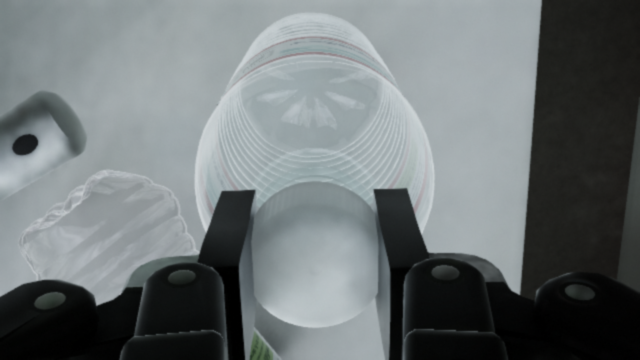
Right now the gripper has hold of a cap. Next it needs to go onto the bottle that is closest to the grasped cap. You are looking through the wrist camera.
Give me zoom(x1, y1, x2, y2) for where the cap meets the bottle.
zoom(170, 60, 450, 340)
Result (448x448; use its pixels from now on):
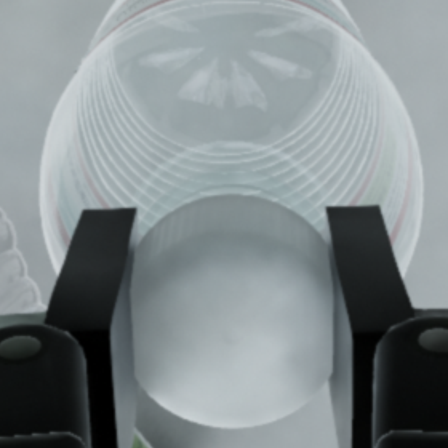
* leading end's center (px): [232, 293]
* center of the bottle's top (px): [232, 272]
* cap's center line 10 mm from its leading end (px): [232, 331]
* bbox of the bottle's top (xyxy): [127, 171, 337, 368]
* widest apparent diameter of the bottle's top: 213 px
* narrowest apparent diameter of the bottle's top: 194 px
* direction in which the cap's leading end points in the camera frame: [0.00, -0.37, 0.93]
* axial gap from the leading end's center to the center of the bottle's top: 6.6 mm
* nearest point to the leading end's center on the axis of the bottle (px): [233, 291]
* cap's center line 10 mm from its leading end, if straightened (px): [234, 325]
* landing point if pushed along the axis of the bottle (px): [232, 274]
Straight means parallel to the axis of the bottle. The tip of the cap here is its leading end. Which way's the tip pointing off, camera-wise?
Toward the camera.
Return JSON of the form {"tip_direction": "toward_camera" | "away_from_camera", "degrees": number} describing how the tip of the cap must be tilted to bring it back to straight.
{"tip_direction": "away_from_camera", "degrees": 4.5}
